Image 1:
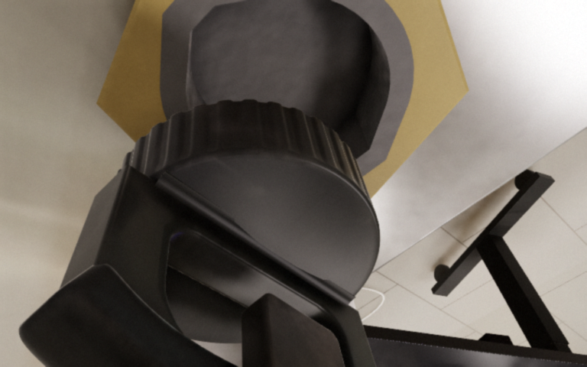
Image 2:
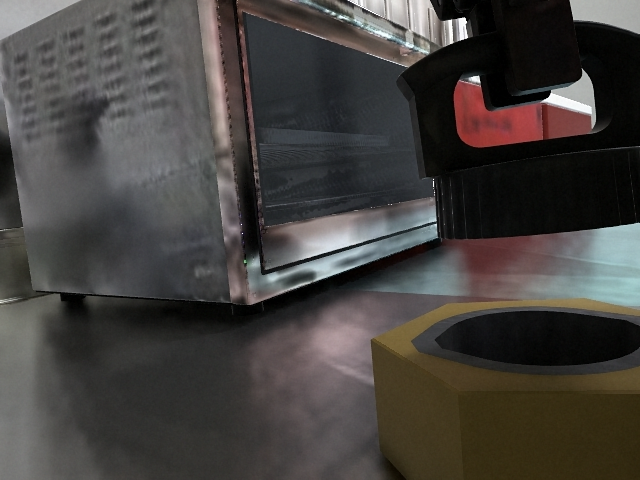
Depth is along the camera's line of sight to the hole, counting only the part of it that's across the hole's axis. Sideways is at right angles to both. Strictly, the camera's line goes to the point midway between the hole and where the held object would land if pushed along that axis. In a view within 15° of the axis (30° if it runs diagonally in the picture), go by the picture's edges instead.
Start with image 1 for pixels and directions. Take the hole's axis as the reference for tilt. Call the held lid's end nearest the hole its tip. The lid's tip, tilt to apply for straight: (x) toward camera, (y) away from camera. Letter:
x
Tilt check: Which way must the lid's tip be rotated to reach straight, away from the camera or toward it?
The tip must be rotated 3° toward the camera.
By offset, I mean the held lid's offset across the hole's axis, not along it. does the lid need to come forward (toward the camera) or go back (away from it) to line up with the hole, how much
forward, 8.0 mm
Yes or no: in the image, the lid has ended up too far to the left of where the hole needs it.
Yes
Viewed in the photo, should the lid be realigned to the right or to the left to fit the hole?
Right
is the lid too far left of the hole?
yes
